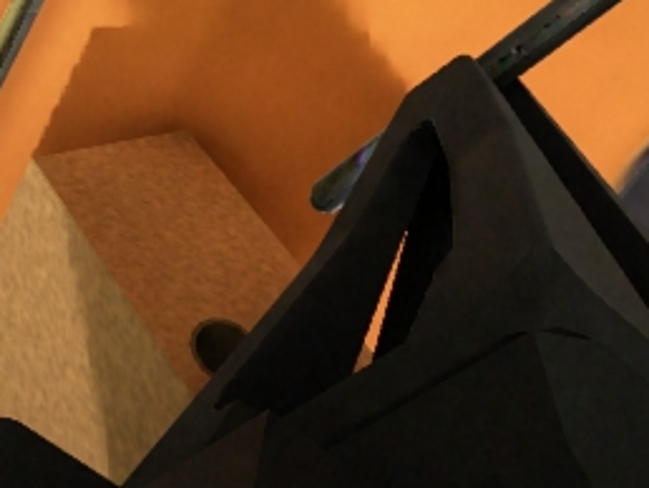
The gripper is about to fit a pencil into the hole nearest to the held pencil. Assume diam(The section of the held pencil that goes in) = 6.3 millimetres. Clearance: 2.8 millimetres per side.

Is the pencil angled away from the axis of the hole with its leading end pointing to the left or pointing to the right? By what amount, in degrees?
21° left

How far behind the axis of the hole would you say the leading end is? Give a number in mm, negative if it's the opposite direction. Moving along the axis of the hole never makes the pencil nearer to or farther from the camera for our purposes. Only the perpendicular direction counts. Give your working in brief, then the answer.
Leading end at [316, 202], hole at [226, 350]
Gap along the axis ≈ 30.5 mm
Pushed straight in, it lands at [244, 338]
Its miss has a component of 19.7 px away from the viewer
Scale that way ≈ 4.18 px/mm
Offset = 19.7 / 4.18 = 4.7 mm
Final answer: 4.7

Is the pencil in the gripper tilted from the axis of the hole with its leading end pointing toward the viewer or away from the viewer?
Away
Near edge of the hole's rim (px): [214, 374]
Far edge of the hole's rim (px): [238, 328]
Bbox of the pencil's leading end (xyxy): [305, 189, 327, 217]
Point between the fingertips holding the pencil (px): [460, 82]
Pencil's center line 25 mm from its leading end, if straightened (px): [378, 85]
